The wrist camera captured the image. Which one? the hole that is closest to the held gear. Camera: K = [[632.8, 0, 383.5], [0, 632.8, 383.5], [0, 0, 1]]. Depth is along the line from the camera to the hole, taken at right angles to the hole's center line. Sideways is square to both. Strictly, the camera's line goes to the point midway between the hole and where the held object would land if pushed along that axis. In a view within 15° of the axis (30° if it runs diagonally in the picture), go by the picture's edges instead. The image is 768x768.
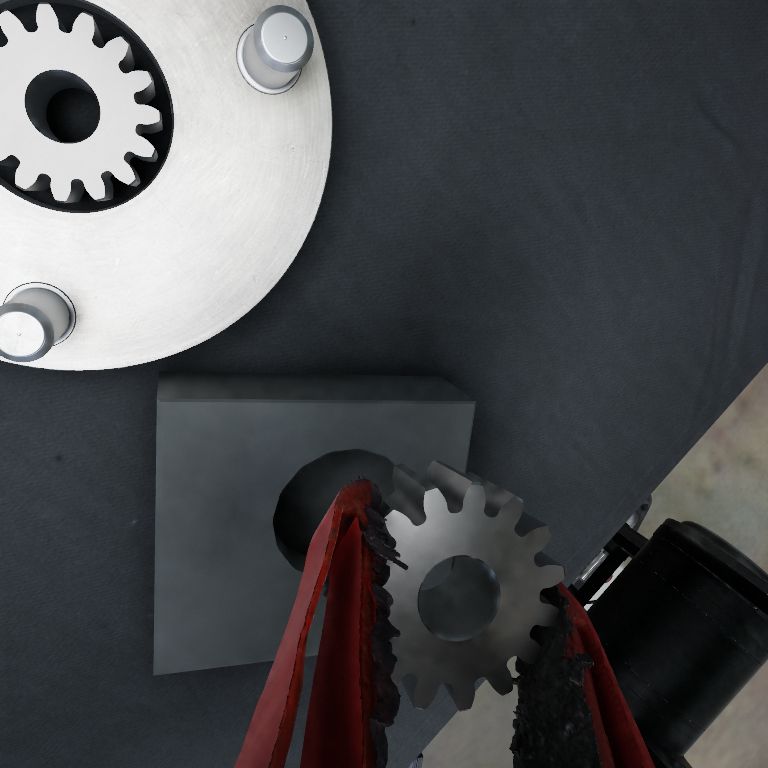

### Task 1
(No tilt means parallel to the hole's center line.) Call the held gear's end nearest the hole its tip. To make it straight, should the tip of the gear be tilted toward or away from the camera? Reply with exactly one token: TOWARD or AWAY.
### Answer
TOWARD
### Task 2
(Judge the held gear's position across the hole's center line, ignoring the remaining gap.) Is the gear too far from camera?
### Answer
No
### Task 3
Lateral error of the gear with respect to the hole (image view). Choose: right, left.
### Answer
Right
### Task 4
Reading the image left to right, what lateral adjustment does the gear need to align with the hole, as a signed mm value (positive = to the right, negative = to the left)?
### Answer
-11.5 mm
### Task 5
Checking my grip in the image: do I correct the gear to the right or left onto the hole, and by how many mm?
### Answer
Left, 11.5 mm
